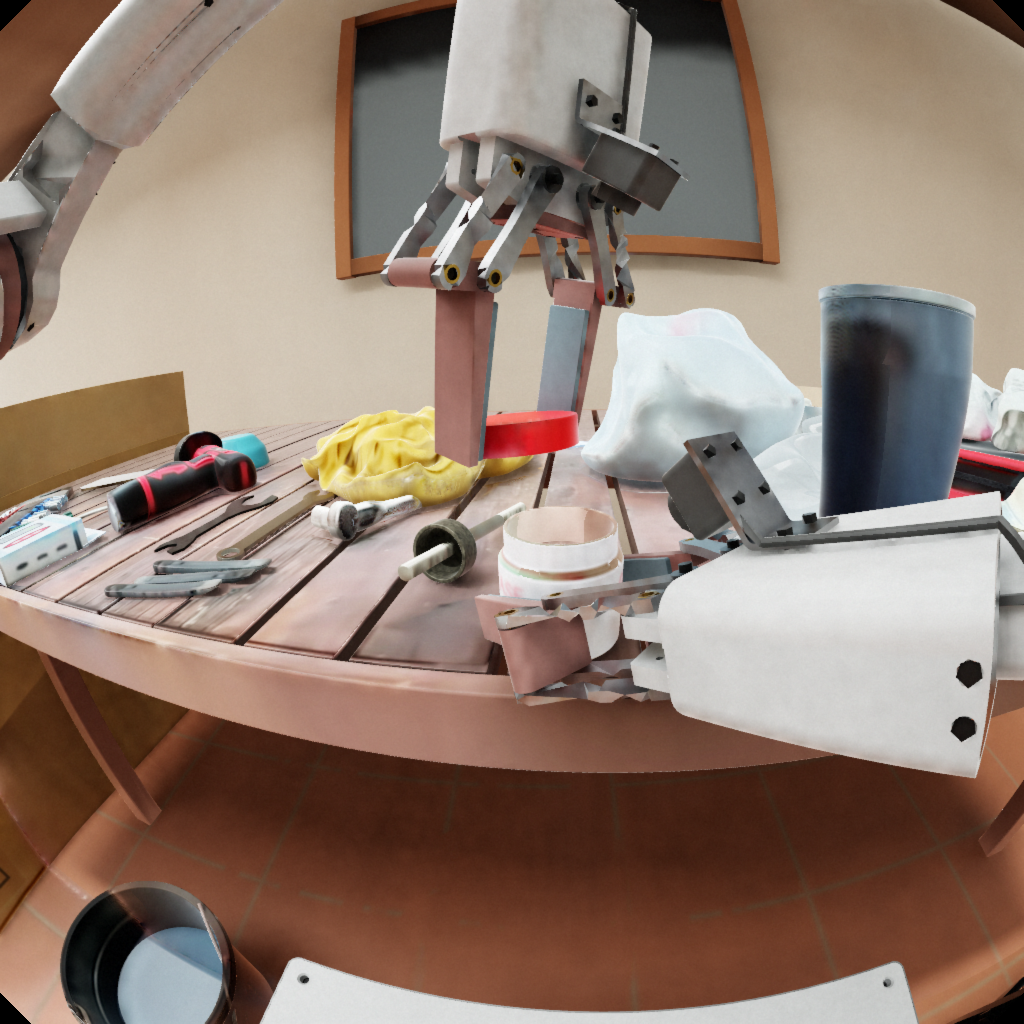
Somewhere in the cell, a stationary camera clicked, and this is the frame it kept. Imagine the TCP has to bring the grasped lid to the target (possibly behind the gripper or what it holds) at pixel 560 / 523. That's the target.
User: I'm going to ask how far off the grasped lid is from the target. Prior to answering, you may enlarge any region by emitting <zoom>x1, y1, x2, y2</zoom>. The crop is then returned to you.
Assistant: <zoom>310, 310, 660, 660</zoom>
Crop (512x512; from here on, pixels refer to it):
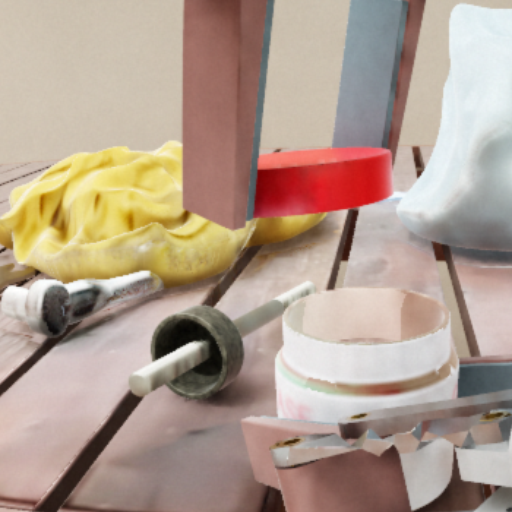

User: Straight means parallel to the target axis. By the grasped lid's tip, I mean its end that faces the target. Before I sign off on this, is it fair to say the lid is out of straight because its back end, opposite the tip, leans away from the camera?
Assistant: Yes

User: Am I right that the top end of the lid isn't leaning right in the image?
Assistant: Yes

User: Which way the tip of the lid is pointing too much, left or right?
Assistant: It points too much to the right.

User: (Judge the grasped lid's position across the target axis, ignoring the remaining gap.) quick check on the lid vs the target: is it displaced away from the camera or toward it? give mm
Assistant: away from the camera, 2.8 mm

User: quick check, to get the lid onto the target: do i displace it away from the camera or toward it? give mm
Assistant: toward the camera, 2.8 mm

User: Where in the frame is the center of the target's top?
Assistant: (366, 312)

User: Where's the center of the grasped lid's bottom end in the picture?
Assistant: (298, 200)

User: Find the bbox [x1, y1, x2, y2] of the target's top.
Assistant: [281, 285, 449, 345]

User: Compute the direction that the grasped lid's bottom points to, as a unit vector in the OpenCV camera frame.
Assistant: [0.09, 0.96, 0.27]

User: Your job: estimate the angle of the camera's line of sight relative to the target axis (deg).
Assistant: 69.7°

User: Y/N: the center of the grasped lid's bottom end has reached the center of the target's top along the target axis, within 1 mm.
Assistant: No

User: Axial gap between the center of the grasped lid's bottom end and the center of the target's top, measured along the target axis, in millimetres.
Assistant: 34.5 mm

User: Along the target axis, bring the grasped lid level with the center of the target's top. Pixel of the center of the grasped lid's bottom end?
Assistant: (303, 310)

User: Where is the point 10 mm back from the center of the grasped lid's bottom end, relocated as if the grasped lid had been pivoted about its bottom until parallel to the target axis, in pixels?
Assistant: (297, 166)

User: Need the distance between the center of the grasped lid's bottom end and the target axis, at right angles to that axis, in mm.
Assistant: 19.3 mm
